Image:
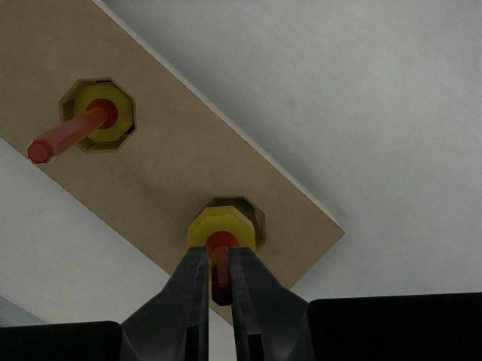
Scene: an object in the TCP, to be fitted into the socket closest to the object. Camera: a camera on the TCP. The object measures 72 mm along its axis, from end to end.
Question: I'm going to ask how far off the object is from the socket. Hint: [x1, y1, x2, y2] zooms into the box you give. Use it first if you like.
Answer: [140, 150, 330, 340]
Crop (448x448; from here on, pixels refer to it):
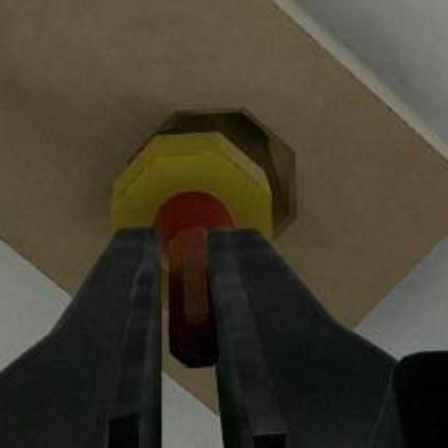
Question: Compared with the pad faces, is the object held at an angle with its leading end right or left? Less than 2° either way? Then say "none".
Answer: none
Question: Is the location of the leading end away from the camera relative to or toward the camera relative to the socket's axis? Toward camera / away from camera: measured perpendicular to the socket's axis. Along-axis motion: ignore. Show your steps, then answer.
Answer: Leading end at (190, 177), socket at (213, 189)
Gap along the axis ≈ 2.3 mm
Pushed straight in, it lands at (190, 173)
Its miss has a component of 19.0 px toward the camera
Scale that way ≈ 6.13 px/mm
Offset = 19.0 / 6.13 = 3.1 mm
Answer: Toward
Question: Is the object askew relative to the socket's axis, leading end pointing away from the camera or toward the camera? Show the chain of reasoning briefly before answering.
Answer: Leading end at (190, 177)
50 mm back along its center line: (195, 278)
If it were straight, that would be at (204, 305)
The difference has a component of 27.8 px toward the camera
At about 8.02 px/mm, that's 27.8 / 8.02 = 3.5 mm
Its tail end leans asin(3.5 / 50) = 4° that way, so its leading end points away from the camera
Answer: Away
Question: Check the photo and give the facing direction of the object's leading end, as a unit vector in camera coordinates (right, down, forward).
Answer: [-0.05, -0.16, 0.99]
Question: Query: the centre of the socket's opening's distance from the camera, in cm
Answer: 20.7 cm
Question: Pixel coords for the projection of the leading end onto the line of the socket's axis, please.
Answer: (213, 194)
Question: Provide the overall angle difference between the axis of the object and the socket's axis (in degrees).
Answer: 4°
